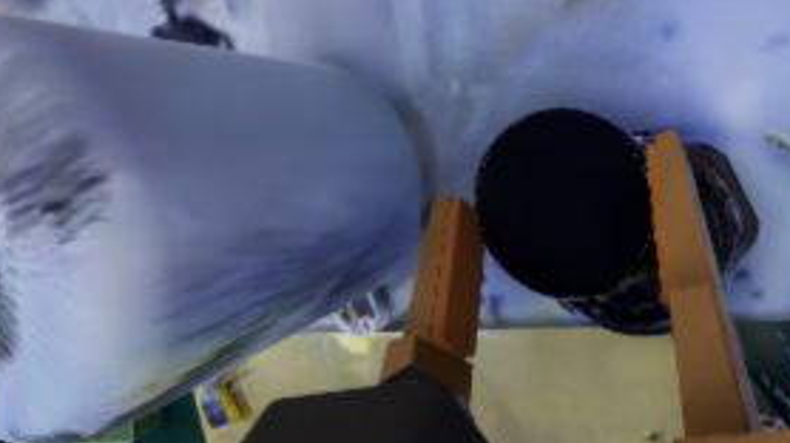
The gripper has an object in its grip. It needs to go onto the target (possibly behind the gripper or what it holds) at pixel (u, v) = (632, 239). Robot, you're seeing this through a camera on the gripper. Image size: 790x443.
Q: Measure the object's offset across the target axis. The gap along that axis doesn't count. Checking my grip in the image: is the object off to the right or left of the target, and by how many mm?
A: Left, 14.5 mm
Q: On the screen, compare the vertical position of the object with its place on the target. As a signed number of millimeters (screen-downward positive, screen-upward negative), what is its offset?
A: -8.7 mm
